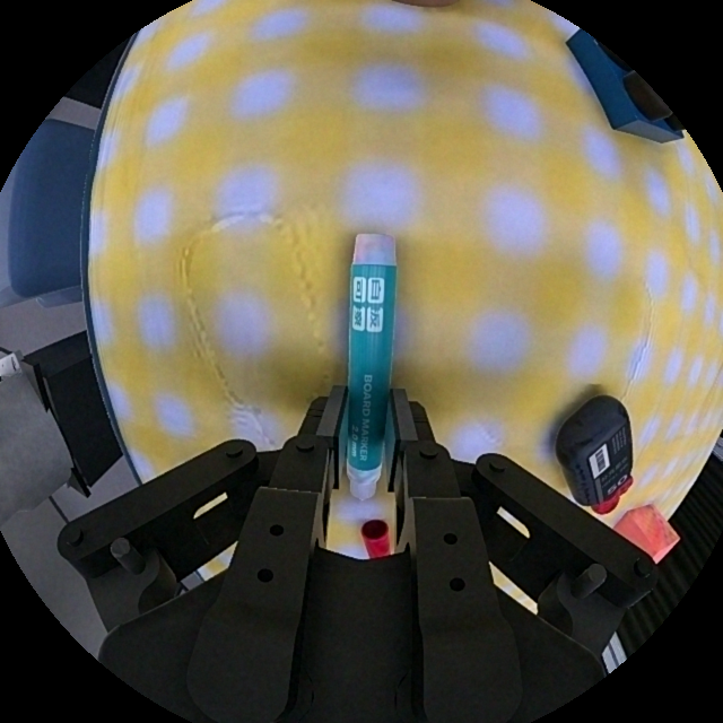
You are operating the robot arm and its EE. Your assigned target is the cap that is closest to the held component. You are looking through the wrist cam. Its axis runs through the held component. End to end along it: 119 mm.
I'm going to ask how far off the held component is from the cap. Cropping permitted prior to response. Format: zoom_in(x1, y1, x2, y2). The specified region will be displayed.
zoom_in(260, 410, 420, 570)
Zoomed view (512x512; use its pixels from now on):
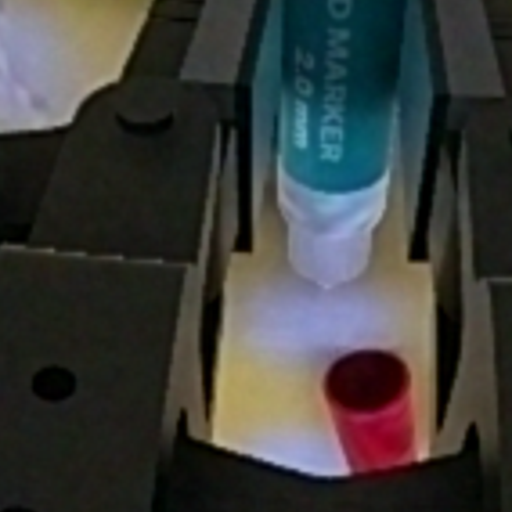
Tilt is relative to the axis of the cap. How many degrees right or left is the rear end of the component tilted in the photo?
10° right.
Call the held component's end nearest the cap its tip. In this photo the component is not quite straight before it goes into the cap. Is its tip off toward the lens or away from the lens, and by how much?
Away from the lens, 2°
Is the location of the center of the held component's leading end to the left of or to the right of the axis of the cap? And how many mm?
3 mm left
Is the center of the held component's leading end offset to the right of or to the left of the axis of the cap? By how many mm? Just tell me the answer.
3 mm left
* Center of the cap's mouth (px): [366, 380]
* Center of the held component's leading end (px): [326, 284]
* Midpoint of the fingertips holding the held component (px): [343, 19]
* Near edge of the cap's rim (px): [373, 409]
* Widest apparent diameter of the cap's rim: 75 px
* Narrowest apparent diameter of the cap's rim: 57 px
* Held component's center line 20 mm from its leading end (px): [332, 195]
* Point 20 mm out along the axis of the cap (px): [351, 315]
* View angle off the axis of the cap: 36°
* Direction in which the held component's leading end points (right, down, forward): [-0.04, 0.94, 0.34]
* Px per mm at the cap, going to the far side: 4.2
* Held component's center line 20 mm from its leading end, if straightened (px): [306, 195]
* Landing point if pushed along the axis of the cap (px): [352, 392]
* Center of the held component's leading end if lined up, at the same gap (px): [342, 271]
